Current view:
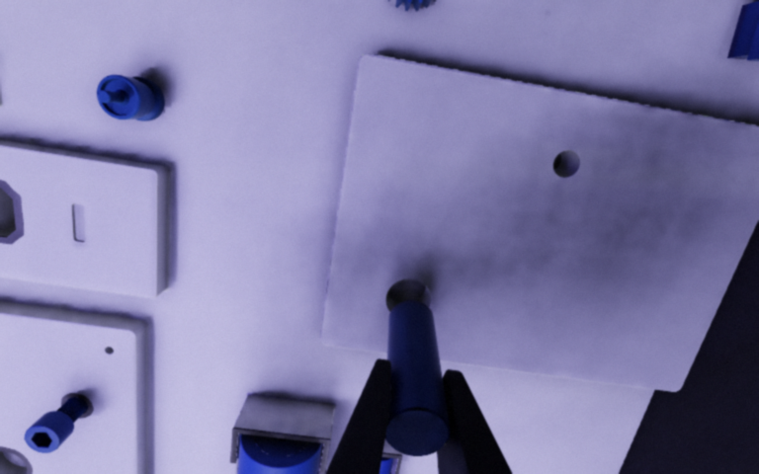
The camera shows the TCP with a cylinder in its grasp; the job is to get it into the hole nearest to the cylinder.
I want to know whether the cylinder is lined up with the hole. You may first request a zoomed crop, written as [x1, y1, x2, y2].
[310, 224, 560, 474]
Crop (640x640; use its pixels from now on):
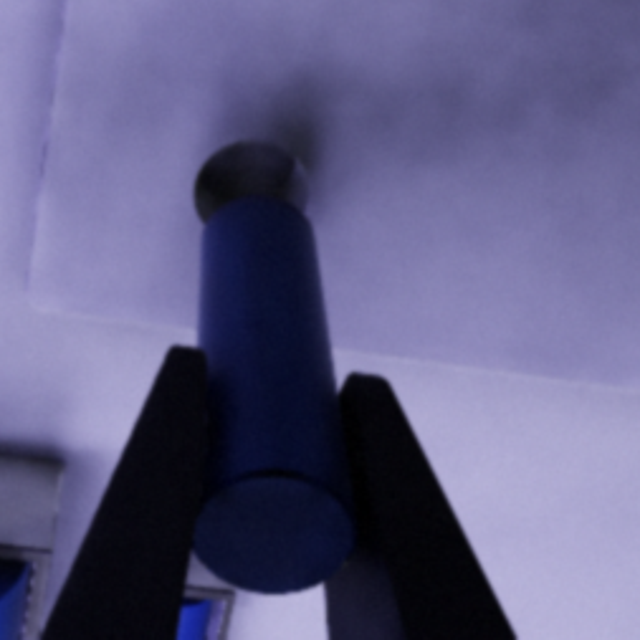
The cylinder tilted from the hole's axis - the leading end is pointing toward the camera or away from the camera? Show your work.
If it were straight, the cylinder would be seen about 29° from end-on
It's seen about 34° from end-on
Its back end leans 34 - 29 = 5° away from the camera, so its leading end points toward the camera
So: Toward
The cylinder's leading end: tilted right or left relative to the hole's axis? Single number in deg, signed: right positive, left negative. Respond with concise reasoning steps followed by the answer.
Leading end at (257, 242)
30 mm back along its center line: (266, 393)
If it were straight, that would be at (283, 374)
The difference has a component of 20.7 px left
At about 8.91 px/mm, that's 20.7 / 8.91 = 2.3 mm
Its back end leans asin(2.3 / 30) = 4° that way, so its leading end points right
So: 4
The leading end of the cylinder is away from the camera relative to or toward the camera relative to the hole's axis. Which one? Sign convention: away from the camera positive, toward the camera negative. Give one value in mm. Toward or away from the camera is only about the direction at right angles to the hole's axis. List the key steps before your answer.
Leading end at (257, 242), hole at (251, 193)
Gap along the axis ≈ 8.1 mm
Pushed straight in, it lands at (252, 215)
Its miss has a component of 21.8 px away from the camera
Scale that way ≈ 6.15 px/mm
Offset = 21.8 / 6.15 = 3.5 mm
So: 3.5
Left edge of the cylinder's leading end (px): (201, 250)
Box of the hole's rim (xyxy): [194, 142, 308, 244]
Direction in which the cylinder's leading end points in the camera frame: [0.04, -0.37, 0.93]
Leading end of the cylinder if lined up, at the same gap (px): (256, 219)
